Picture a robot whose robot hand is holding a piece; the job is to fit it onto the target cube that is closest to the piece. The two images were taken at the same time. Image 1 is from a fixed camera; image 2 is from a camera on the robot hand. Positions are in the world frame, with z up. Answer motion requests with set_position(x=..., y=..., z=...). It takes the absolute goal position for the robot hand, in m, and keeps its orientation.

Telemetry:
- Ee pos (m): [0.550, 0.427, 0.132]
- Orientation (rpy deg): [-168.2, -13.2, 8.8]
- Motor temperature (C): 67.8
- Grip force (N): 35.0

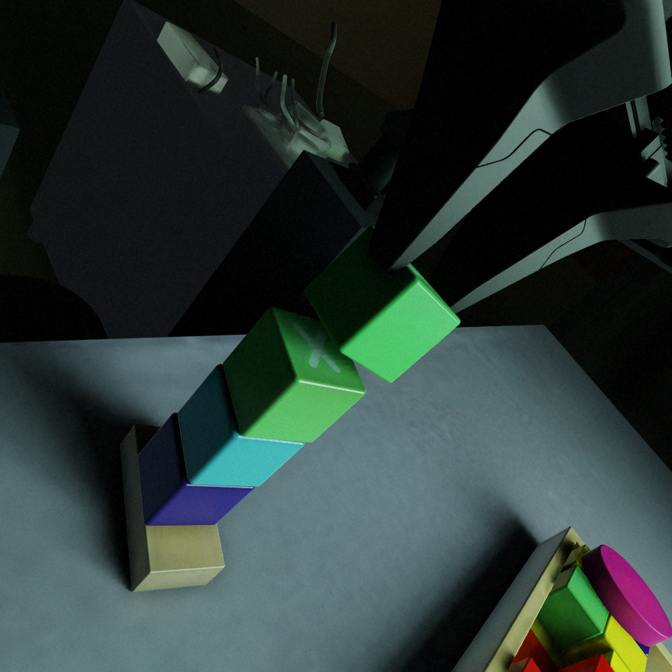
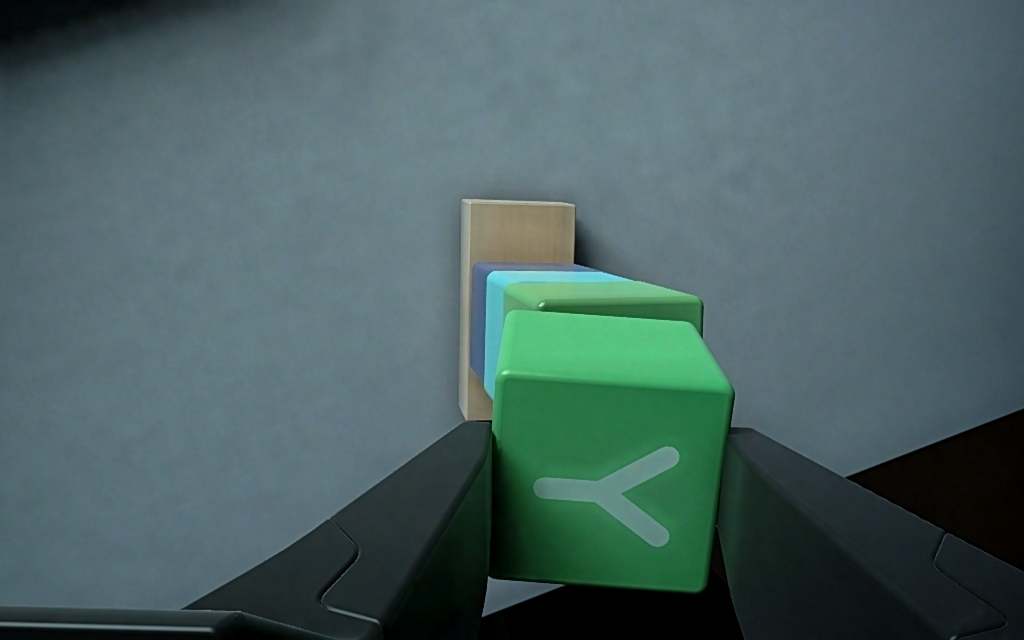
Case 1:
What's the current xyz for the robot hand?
[0.550, 0.427, 0.132]

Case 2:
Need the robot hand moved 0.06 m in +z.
set_position(x=0.550, y=0.427, z=0.192)
